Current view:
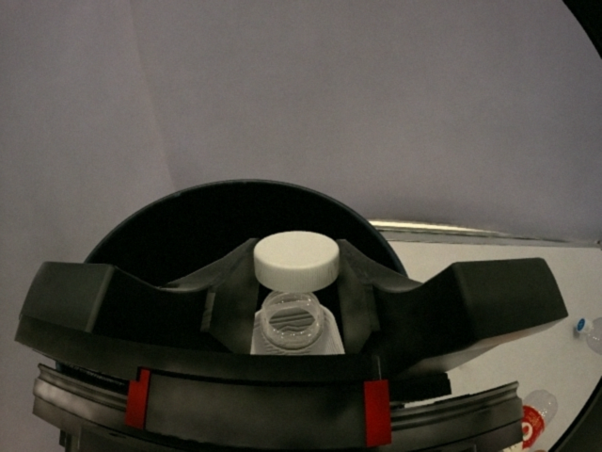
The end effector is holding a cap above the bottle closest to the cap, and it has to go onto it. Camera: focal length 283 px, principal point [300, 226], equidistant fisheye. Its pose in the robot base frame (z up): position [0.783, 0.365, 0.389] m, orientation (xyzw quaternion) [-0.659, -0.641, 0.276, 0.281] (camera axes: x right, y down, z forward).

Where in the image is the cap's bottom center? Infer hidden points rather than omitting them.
[296, 270]
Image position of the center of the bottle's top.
[291, 308]
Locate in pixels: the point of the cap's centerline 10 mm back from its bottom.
[296, 251]
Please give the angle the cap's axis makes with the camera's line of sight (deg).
60°
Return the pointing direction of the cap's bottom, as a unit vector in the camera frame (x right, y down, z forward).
[0.01, 0.93, 0.36]
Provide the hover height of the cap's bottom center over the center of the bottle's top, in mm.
40.1 mm
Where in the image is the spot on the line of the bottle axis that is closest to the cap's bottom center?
[288, 267]
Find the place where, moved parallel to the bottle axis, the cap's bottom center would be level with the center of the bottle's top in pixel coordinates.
[297, 311]
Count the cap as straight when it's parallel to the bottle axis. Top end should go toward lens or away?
toward
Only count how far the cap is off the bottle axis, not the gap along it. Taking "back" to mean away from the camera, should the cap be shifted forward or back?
back
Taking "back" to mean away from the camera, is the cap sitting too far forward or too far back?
too far forward
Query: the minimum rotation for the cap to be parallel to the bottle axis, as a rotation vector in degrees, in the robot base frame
[0, 23, 0]
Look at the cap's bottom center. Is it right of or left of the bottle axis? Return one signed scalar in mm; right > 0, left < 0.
3.9
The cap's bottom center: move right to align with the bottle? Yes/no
no
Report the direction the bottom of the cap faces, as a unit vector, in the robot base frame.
[0.38, 0.00, -0.92]
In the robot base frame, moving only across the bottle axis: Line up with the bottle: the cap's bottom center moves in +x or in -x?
-x
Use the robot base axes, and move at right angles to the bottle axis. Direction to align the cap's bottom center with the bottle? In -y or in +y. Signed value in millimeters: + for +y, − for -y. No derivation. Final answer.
-4.0
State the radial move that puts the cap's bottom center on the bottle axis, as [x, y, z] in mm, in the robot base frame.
[-1.8, -4.0, 0.0]
